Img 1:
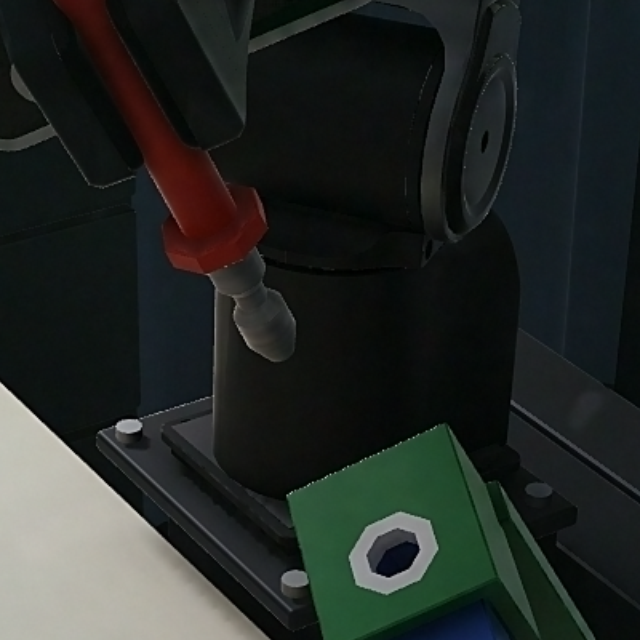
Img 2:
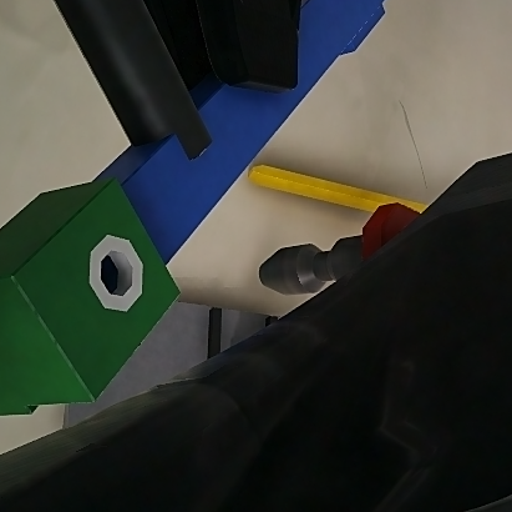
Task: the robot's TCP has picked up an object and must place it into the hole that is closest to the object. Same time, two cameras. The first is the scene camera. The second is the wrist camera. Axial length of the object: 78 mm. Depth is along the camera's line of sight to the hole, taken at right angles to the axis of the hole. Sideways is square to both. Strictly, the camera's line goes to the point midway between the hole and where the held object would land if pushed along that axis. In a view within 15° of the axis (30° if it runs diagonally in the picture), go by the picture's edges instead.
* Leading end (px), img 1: (282, 353)
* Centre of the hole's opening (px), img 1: (393, 552)
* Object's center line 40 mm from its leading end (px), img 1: (137, 87)
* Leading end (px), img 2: (265, 274)
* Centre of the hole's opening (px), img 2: (116, 273)
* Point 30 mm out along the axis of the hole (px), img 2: (282, 249)
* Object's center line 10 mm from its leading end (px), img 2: (329, 265)
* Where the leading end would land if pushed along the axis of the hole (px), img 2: (84, 298)
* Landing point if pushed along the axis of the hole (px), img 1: (387, 503)
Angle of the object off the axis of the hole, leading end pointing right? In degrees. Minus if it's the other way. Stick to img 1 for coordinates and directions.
-5.0
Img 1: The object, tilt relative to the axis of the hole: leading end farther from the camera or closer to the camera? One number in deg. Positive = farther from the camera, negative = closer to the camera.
-3.9
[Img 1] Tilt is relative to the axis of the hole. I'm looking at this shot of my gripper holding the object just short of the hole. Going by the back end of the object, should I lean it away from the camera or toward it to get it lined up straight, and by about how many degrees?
Toward the camera, 3.9°
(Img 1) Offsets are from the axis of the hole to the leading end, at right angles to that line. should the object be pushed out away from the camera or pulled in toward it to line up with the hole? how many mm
pulled in toward the camera, 7 mm
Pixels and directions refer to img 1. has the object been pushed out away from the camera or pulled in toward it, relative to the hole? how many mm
pushed out away from the camera, 7 mm
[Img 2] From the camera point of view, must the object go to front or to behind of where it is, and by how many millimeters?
To behind, 7 mm
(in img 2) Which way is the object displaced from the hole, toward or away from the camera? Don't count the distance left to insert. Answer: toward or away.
toward
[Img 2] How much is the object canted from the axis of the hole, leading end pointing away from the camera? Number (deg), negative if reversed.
6.3
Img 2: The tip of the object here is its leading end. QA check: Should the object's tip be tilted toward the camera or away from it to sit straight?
The tip should be tilted 6.3° toward the camera.
